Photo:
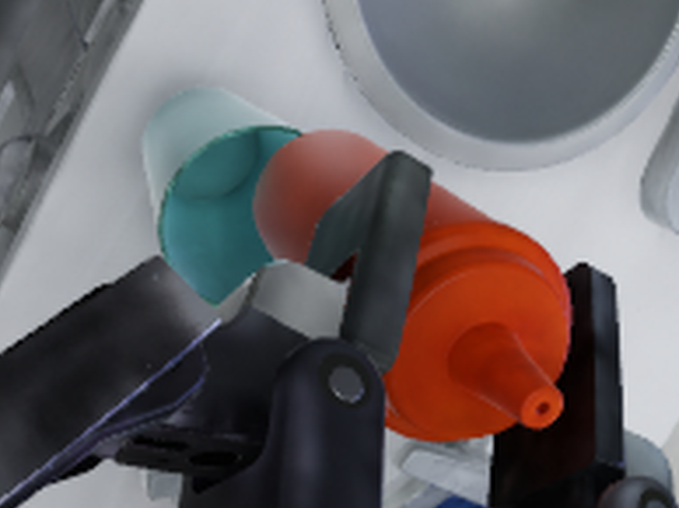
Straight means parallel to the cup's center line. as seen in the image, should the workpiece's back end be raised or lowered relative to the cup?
it should be lowered.

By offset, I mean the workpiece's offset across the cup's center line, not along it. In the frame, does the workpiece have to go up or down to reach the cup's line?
It has to go down in the frame.

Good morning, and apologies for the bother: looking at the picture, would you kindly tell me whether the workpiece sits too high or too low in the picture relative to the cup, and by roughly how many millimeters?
Too high, by 6.7 mm

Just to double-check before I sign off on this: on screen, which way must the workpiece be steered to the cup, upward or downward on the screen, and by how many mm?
Downward, 6.7 mm

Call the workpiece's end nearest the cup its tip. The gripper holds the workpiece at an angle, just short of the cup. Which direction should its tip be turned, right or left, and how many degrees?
Left, 6 degrees

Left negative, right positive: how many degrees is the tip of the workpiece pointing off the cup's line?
6°

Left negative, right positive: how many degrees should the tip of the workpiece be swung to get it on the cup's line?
-6°

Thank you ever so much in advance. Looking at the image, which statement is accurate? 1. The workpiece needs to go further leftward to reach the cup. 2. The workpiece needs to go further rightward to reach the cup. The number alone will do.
1
